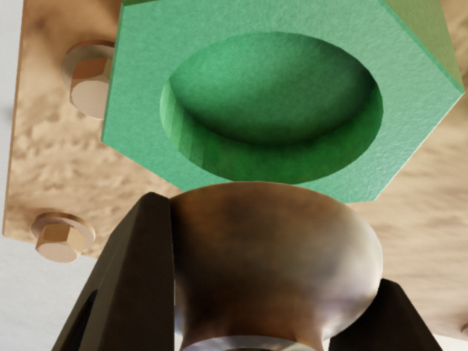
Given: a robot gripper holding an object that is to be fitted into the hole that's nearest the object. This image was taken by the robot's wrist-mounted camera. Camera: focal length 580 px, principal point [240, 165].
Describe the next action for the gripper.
Shift the object 2.2 mm right and 1.8 mm closer to the camera. Then slide it straight in.
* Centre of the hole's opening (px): [270, 120]
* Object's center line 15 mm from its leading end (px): [252, 333]
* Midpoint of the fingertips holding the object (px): [263, 256]
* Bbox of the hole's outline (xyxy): [160, 31, 382, 185]
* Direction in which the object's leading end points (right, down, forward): [0.04, -0.76, 0.64]
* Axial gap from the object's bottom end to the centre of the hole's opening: 29.5 mm
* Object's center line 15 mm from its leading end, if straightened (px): [251, 334]
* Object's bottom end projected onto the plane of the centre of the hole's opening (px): [259, 125]
